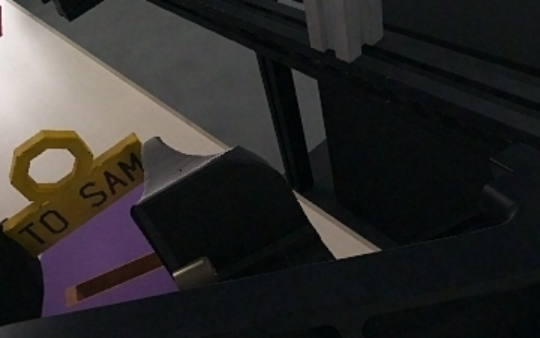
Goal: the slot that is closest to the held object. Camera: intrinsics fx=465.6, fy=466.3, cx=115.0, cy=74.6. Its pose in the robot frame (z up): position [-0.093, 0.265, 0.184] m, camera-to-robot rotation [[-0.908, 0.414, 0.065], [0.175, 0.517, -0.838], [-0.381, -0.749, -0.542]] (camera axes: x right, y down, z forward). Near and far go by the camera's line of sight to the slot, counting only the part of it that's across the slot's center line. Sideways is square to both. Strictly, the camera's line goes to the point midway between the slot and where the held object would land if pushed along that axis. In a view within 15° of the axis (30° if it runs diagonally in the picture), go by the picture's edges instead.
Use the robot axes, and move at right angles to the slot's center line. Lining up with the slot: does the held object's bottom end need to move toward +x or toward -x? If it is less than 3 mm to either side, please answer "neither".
-x
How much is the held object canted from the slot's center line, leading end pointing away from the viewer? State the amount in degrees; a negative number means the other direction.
+1
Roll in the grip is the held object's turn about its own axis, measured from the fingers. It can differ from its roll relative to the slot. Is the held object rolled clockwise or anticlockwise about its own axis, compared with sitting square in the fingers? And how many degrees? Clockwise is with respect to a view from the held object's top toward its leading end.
Anticlockwise, 8°
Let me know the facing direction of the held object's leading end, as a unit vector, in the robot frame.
[-0.11, -0.04, -0.99]
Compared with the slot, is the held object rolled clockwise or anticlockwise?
Anticlockwise
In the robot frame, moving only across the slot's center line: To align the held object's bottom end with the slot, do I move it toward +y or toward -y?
+y
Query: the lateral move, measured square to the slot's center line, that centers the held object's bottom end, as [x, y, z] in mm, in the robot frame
[-5.3, 5.1, 0.0]
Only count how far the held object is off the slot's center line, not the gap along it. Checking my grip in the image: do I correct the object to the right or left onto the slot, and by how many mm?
Right, 3.6 mm
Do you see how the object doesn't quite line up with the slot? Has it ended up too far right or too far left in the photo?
It's ended up too far left.
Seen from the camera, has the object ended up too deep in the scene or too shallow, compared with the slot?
Too deep
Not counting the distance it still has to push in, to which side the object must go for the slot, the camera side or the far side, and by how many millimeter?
To the camera side, 6.4 mm.
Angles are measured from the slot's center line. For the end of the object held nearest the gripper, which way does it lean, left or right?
left
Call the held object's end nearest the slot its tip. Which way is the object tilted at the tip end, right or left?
Right
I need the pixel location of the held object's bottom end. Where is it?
[95, 211]
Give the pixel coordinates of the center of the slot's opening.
[144, 264]
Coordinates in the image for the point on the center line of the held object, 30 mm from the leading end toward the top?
[43, 157]
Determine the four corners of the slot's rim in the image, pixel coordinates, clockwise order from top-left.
[75, 285], [211, 227], [217, 242], [77, 302]
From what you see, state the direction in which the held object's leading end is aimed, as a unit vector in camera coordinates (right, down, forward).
[0.47, 0.67, 0.57]
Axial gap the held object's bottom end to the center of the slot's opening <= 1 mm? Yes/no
No
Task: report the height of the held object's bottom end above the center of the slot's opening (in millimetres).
28.3 mm
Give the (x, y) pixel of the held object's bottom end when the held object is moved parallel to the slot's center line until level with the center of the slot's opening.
[127, 258]
